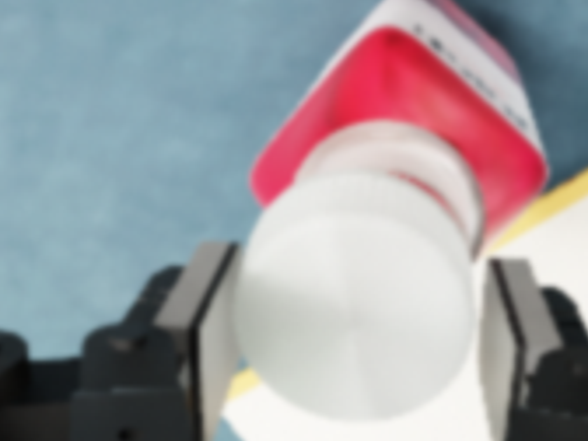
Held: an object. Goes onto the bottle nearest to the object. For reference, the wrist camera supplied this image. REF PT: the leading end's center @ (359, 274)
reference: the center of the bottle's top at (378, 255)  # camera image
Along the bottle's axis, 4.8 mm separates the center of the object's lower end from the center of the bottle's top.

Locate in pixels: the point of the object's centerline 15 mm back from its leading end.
(355, 316)
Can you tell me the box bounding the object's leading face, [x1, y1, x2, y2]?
[247, 168, 471, 368]
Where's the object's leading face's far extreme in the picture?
(338, 367)
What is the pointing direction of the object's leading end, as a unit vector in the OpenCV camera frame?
[-0.02, -0.36, 0.93]
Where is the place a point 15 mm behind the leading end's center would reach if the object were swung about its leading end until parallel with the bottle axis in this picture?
(350, 310)
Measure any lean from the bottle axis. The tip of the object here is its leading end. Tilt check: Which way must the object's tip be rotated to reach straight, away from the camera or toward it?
The tip must be rotated 4° away from the camera.
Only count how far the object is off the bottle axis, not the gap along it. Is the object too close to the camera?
No.
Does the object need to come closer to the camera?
Yes.
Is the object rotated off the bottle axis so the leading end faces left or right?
left
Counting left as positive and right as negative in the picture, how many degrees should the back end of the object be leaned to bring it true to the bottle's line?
4°
